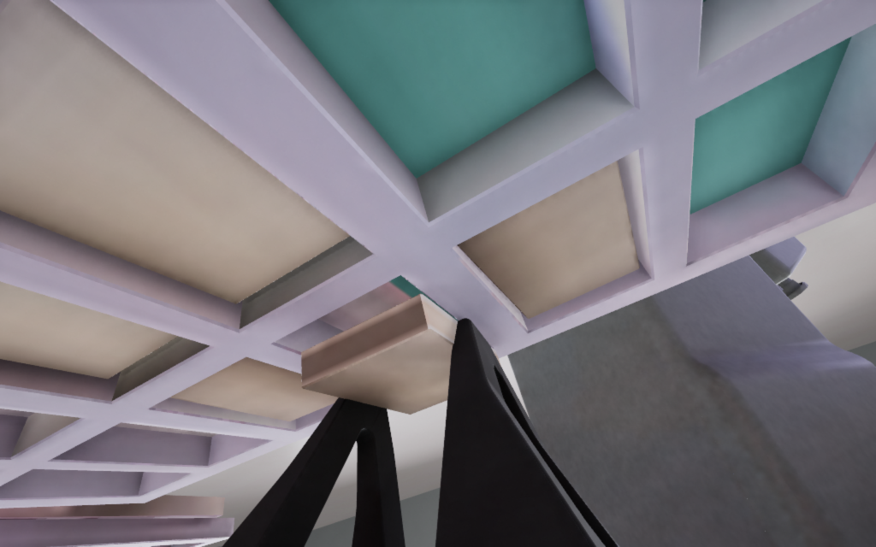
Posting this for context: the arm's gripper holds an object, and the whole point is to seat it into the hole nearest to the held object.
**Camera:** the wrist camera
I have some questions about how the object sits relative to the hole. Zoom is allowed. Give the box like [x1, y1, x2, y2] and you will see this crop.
[230, 150, 610, 530]
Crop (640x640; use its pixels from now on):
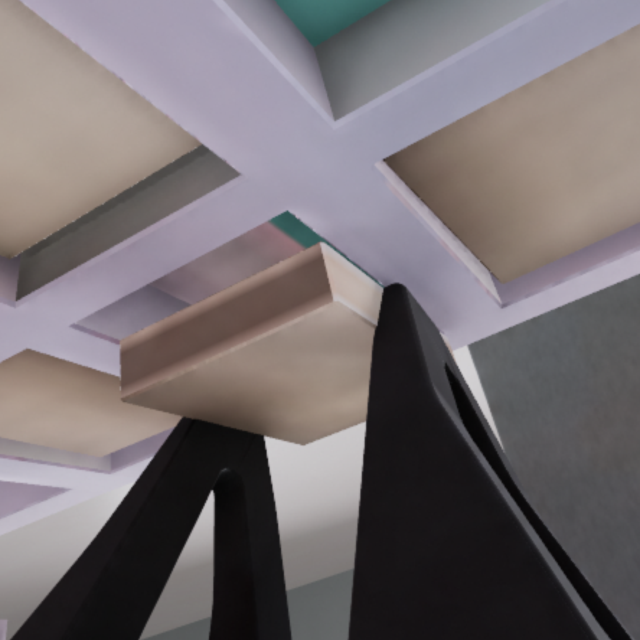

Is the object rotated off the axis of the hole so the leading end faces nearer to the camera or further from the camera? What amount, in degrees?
2 degrees nearer

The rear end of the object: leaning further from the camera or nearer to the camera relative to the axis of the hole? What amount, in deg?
2 degrees further

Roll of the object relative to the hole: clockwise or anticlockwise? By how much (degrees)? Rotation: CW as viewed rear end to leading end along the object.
1 degree clockwise

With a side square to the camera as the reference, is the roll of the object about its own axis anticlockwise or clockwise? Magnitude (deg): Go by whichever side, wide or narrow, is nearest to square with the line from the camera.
27 degrees anticlockwise

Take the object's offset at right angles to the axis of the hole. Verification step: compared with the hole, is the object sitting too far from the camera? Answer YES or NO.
YES

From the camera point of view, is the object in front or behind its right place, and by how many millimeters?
Behind, 2 mm

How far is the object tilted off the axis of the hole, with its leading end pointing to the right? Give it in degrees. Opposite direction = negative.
-1

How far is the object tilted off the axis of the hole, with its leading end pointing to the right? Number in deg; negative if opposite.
-1

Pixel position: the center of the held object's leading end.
(305, 338)

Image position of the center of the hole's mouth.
(282, 328)

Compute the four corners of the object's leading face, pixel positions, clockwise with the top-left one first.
(117, 339), (322, 239), (448, 337), (294, 400)

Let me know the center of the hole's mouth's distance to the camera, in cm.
11.4 cm

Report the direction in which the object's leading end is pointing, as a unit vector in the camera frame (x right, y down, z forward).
[-0.22, -0.80, 0.56]

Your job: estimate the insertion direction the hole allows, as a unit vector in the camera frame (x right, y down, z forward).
[-0.21, -0.78, 0.58]

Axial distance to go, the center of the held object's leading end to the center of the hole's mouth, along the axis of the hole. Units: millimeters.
2 mm

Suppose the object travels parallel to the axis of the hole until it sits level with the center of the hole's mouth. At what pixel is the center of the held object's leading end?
(304, 330)
